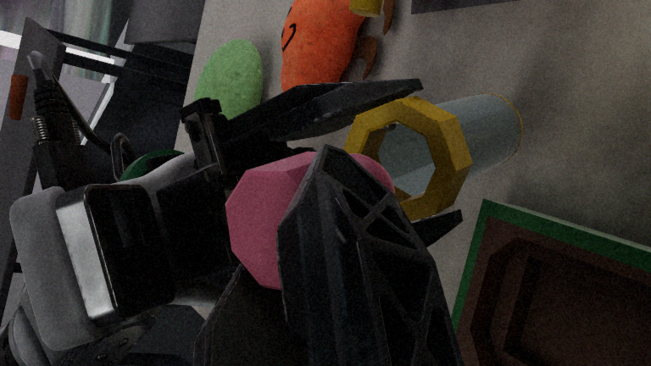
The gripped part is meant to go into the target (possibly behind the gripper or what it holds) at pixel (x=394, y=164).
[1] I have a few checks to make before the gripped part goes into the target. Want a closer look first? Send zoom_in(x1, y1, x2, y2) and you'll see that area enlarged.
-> zoom_in(230, 30, 560, 360)
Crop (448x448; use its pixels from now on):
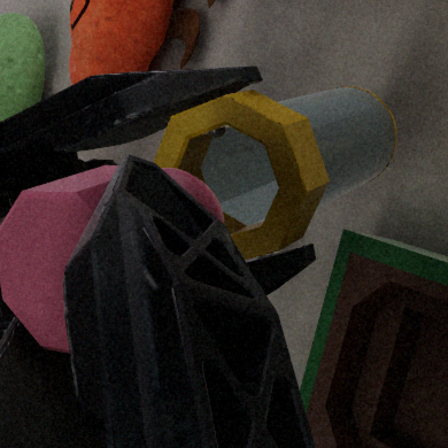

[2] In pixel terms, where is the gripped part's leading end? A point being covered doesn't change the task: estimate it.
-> (183, 219)

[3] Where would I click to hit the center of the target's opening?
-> (223, 182)

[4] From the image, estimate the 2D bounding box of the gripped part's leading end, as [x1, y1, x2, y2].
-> [141, 169, 228, 269]

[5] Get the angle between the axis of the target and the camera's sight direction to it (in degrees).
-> 28

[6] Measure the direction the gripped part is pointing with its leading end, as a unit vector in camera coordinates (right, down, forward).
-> [0.59, -0.22, 0.78]

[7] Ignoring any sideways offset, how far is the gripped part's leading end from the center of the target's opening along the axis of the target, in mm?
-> 25 mm

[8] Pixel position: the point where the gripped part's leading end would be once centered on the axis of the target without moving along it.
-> (166, 203)

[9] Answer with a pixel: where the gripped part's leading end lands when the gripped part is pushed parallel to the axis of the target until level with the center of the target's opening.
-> (239, 196)

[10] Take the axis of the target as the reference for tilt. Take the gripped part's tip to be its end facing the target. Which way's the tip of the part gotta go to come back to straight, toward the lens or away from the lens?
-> Away

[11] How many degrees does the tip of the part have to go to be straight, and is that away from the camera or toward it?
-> 5°, away from the camera

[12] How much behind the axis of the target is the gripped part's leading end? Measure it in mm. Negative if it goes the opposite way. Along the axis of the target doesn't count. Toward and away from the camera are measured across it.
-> -2

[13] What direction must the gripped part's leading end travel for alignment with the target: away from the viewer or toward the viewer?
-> Away
